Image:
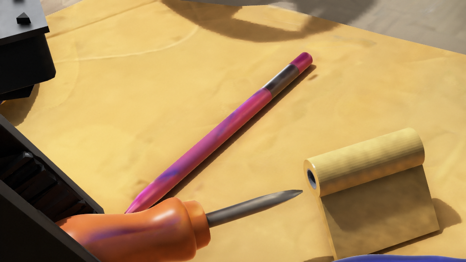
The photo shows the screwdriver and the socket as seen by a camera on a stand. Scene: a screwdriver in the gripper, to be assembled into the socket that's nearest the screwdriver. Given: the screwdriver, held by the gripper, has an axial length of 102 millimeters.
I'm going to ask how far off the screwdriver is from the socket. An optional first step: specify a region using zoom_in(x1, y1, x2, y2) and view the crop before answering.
zoom_in(210, 122, 350, 262)
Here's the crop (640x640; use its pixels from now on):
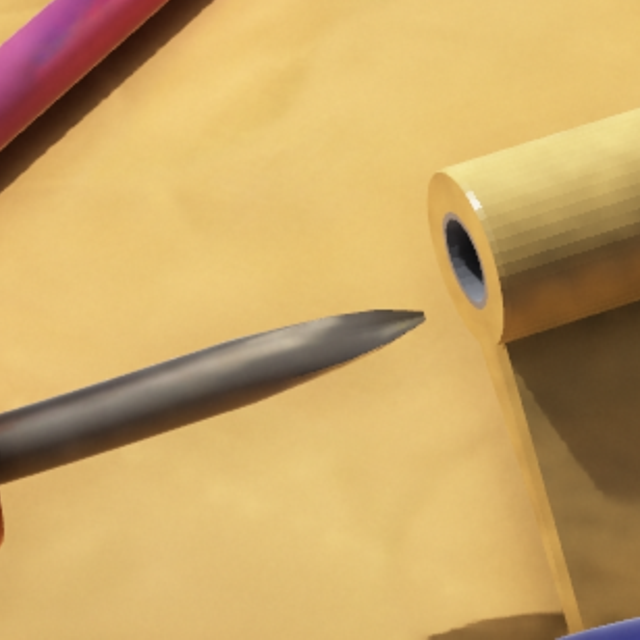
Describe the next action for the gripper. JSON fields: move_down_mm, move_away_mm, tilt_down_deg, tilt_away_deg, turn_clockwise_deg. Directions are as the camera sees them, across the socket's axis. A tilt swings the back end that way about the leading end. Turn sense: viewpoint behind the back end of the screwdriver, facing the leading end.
{"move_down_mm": -3.5, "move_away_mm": 3.2, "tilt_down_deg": 1, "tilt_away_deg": 0, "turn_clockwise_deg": 0}
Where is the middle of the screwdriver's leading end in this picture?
[423, 316]
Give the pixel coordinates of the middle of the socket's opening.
[464, 259]
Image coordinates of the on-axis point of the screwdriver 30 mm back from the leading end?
[85, 419]
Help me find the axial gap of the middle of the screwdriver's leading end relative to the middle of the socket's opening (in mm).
5.9 mm
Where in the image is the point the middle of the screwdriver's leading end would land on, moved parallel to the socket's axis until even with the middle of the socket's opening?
[488, 295]
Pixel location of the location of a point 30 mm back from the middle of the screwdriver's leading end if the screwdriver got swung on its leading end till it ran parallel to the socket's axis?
[86, 423]
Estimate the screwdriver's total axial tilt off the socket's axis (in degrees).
1°
